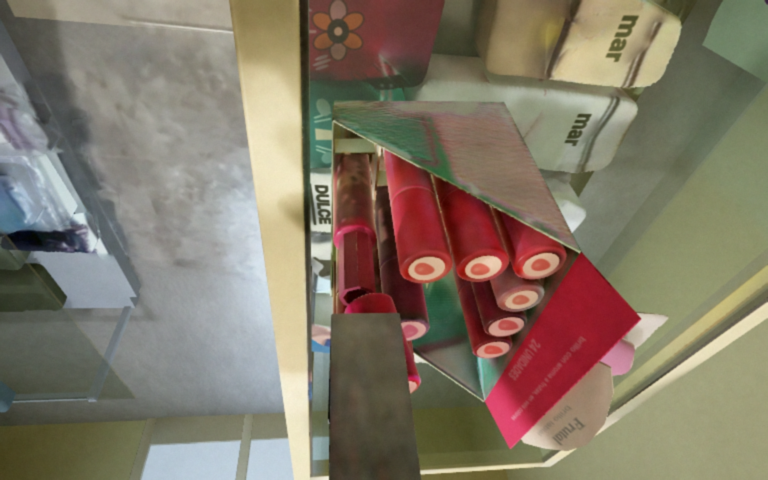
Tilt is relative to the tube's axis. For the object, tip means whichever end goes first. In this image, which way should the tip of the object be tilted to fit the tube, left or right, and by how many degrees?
Right, 11 degrees

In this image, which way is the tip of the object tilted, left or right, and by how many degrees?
Left, 11 degrees

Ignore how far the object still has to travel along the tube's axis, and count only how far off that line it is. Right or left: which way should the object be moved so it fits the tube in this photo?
left

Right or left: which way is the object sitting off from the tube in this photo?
right
